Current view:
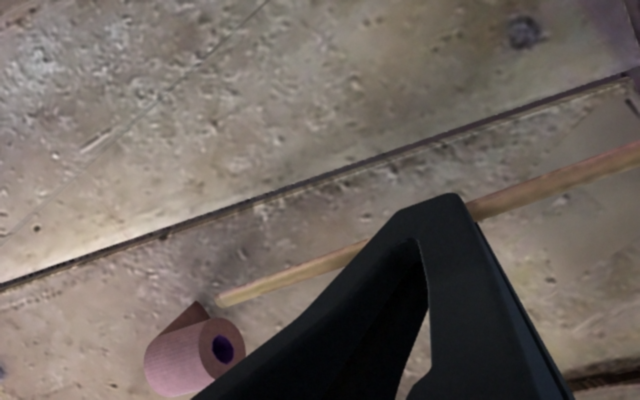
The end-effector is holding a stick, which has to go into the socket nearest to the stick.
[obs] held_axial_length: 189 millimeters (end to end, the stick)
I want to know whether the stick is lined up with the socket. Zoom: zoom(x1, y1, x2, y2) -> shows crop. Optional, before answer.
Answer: zoom(140, 190, 340, 390)
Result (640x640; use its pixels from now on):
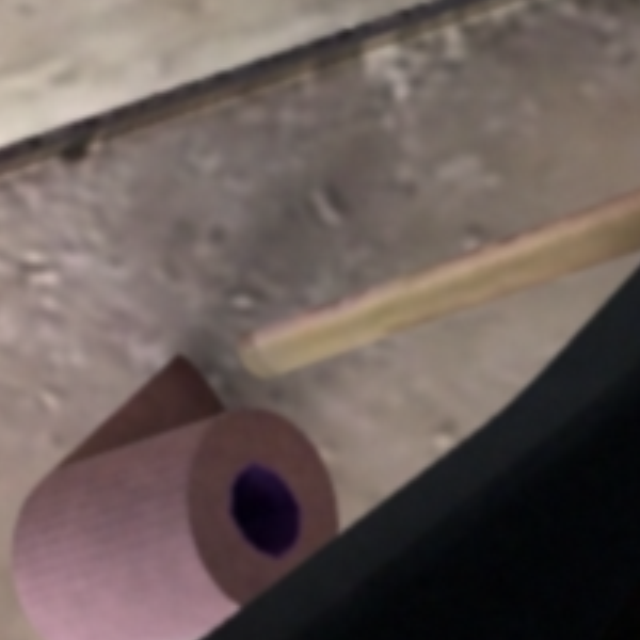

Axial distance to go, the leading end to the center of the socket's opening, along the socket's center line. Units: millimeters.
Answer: 1 mm

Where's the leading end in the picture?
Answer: (256,354)

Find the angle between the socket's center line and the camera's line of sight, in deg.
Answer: 45

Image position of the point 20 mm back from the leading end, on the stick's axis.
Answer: (443,288)

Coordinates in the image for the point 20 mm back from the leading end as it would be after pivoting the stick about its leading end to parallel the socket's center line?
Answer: (442,288)

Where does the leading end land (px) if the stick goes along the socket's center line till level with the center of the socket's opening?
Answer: (246,358)

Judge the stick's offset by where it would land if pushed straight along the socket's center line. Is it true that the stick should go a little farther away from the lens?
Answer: No

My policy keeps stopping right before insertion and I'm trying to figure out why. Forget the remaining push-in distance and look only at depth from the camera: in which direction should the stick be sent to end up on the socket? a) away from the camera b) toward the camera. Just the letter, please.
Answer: b

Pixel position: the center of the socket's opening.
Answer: (265,510)

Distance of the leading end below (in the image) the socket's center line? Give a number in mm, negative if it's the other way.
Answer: -12

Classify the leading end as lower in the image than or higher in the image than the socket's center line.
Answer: Higher
